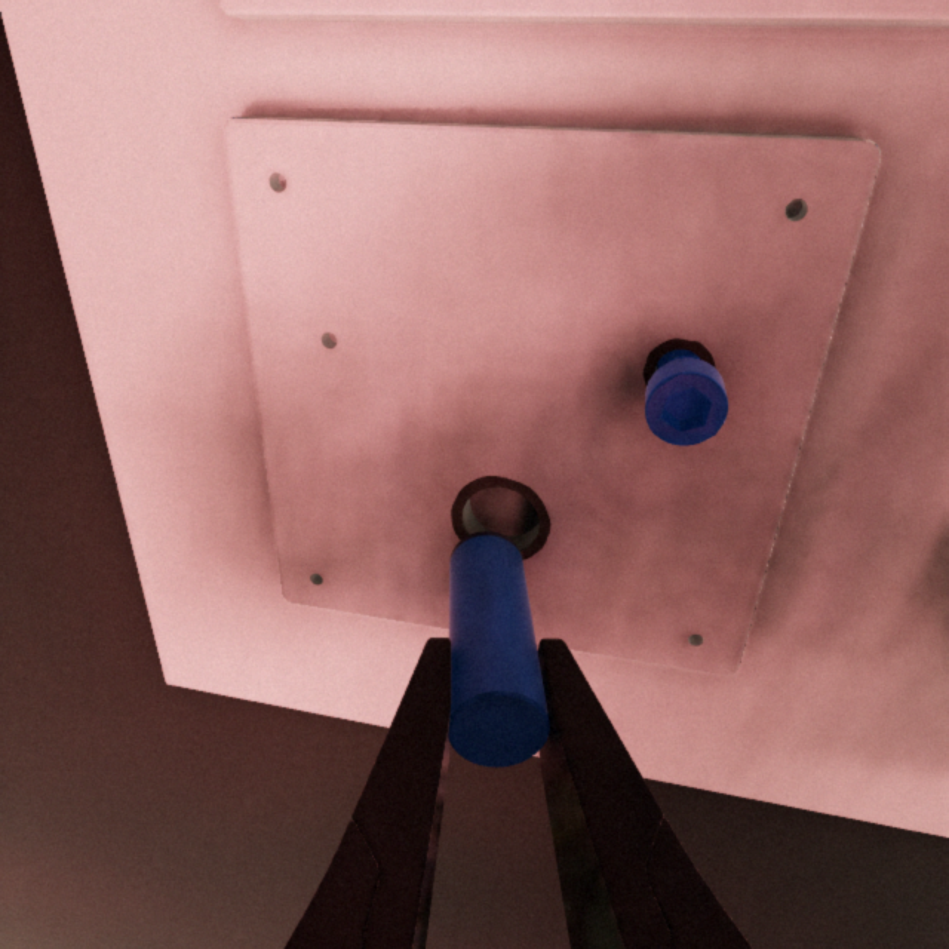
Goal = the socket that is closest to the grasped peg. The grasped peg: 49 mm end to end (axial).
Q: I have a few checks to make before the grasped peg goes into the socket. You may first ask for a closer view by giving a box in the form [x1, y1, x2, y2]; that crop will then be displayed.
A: [260, 420, 650, 810]
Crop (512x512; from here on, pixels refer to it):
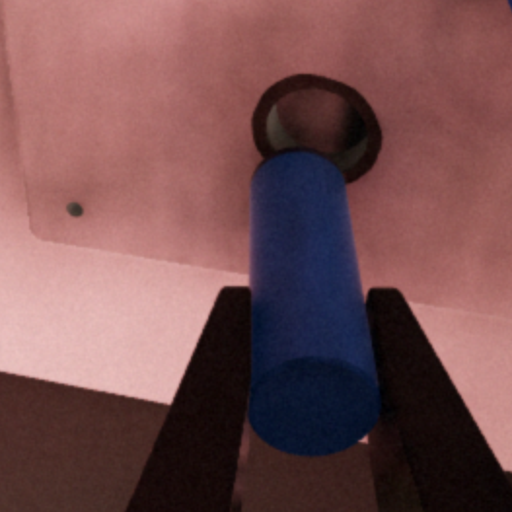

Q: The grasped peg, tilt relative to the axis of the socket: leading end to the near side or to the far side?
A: far side

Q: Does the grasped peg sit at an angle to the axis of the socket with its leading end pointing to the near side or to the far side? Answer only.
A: far side

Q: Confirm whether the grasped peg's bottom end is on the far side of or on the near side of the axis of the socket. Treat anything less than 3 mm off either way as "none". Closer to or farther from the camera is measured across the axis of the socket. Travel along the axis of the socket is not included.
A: far side

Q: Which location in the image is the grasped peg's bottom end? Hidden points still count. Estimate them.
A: (297, 186)

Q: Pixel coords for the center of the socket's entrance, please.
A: (316, 134)

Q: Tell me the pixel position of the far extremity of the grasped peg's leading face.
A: (284, 224)

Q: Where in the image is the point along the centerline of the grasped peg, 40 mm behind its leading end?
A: (309, 354)

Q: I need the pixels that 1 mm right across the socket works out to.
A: 6.0

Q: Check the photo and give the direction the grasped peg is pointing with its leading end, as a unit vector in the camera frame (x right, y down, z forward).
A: [-0.02, -0.42, 0.91]

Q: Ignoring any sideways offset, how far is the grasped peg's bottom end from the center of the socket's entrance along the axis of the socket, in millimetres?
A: 3.1 mm

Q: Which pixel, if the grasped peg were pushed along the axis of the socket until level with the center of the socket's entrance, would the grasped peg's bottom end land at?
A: (300, 176)

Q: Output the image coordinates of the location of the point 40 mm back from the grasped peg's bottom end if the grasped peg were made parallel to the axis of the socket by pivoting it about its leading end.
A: (236, 359)
